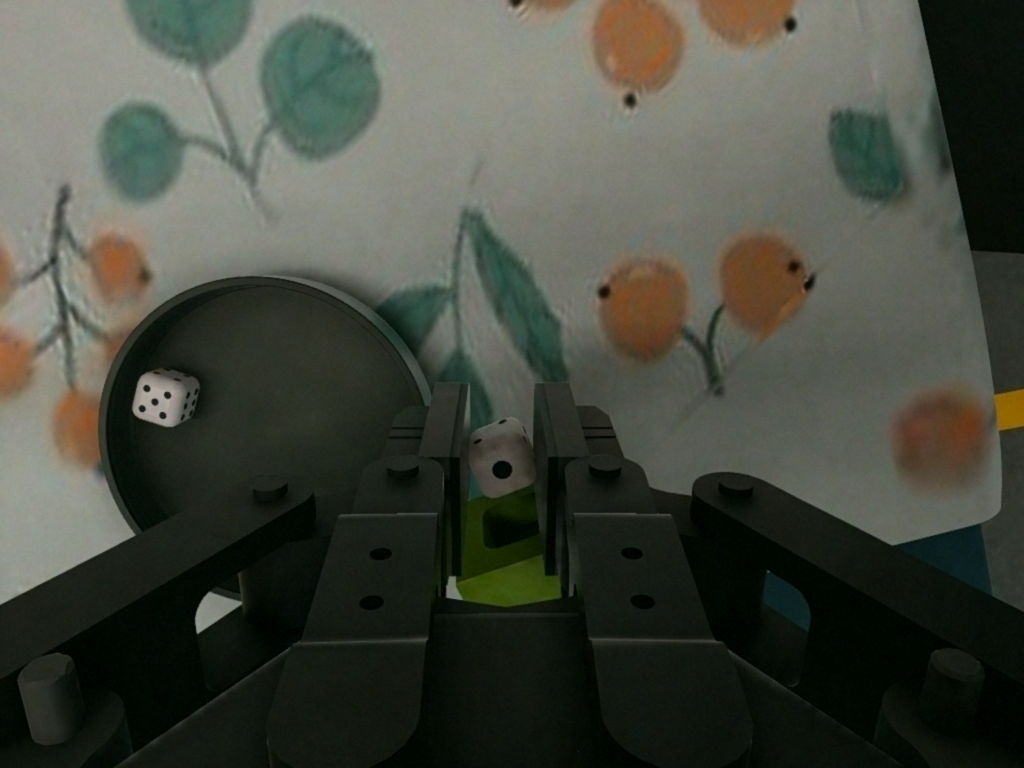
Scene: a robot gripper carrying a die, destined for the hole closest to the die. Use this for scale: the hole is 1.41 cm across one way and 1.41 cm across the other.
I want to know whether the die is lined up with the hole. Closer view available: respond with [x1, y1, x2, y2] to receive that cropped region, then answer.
[420, 410, 600, 590]
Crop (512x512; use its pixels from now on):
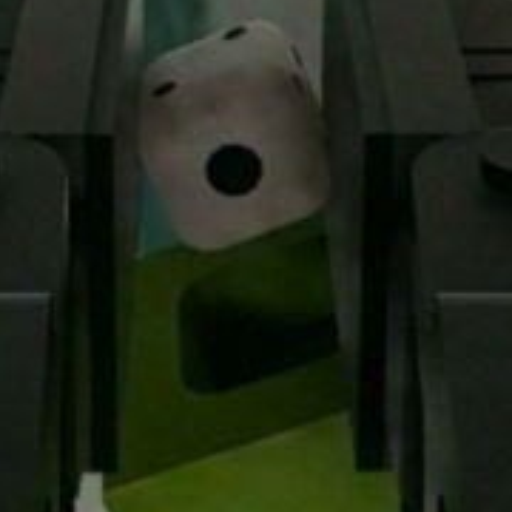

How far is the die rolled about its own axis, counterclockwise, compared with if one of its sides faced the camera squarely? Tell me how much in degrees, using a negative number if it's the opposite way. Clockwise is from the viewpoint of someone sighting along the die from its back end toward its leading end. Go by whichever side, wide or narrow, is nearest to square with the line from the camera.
-9

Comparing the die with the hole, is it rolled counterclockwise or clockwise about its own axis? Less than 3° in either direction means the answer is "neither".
neither

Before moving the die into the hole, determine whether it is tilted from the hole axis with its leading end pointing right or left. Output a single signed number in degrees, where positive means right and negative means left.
0

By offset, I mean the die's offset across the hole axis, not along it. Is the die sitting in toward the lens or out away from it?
out

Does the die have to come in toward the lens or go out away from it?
in

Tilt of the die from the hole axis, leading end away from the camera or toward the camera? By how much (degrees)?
Toward, 10°

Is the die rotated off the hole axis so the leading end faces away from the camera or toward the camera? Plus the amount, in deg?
Toward, 10°
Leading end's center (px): [266, 206]
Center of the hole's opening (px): [270, 311]
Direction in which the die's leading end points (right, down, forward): [0.39, 0.87, 0.30]
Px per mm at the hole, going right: 13.9
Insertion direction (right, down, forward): [0.35, 0.82, 0.46]
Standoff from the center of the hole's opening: 6.4 mm
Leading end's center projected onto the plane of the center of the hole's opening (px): [297, 273]
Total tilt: 10°
